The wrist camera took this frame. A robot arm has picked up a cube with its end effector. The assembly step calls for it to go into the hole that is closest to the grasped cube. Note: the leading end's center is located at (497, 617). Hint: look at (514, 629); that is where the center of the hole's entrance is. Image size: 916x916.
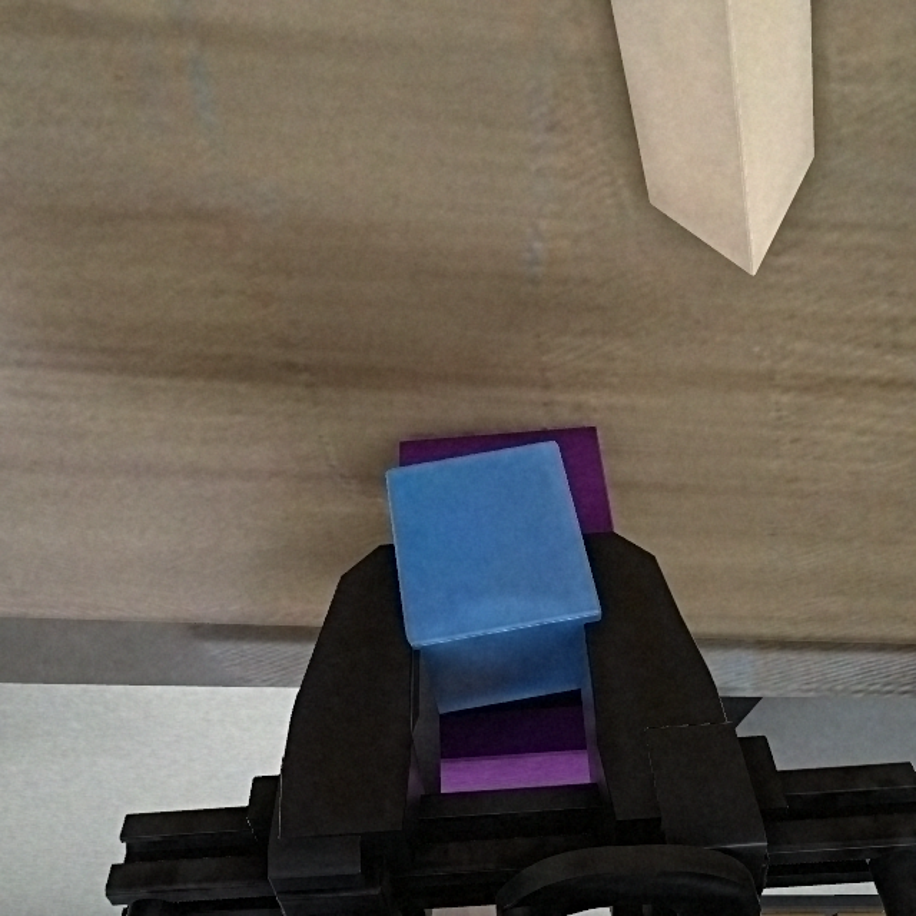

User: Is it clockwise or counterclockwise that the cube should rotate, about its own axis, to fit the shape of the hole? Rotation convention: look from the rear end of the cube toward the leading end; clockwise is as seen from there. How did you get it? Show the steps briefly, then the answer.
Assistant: Across its leading end, its midline runs from (419, 631) to (575, 603)
Matched to the hole, that would run from (418, 623) to (576, 611)
So it's rolled about 6° counterclockwise
Answer: clockwise
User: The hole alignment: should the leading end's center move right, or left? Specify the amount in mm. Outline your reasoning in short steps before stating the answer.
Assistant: Leading end at (497, 617), hole at (514, 629)
Gap along the axis ≈ 11.6 mm
Pushed straight in, it lands at (500, 648)
Its miss has a component of 15.4 px left
Scale that way ≈ 5.52 px/mm
Offset = 15.4 / 5.52 = 2.8 mm
Answer: 2.8 mm right
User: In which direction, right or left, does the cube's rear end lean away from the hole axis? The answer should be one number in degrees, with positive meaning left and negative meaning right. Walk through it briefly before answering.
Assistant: Leading end at (497, 617)
20 mm back along its center line: (490, 562)
If it were straight, that would be at (492, 554)
The difference has a component of 2.2 px left
At about 6.55 px/mm, that's 2.2 / 6.55 = 0.3 mm
Its rear end leans asin(0.3 / 20) = 1° that way, so its leading end points right
Answer: 1
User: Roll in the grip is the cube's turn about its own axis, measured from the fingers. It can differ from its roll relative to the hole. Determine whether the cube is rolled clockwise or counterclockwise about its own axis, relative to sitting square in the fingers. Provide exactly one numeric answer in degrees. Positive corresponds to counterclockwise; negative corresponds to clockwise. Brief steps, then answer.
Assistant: Across its leading end, its midline runs from (419, 631) to (575, 603)
Square in the fingers, that would run from (418, 623) to (576, 611)
So it's rolled about 6° counterclockwise
Answer: 6
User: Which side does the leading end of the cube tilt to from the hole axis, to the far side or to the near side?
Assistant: far side
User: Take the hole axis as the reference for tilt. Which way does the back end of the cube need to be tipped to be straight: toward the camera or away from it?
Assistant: The back end needs to be tipped away from the camera.
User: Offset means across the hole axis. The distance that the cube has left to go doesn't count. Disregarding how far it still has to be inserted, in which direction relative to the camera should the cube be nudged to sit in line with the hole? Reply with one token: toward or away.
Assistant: away
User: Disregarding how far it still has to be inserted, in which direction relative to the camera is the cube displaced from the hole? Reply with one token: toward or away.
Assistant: toward
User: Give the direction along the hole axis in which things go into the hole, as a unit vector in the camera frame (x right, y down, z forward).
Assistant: [0.07, 0.62, 0.78]
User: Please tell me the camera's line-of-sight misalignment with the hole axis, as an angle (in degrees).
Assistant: 28
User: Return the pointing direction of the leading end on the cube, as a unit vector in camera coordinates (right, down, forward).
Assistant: [0.09, 0.56, 0.82]
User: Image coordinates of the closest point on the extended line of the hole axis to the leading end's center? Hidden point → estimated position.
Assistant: (512, 598)
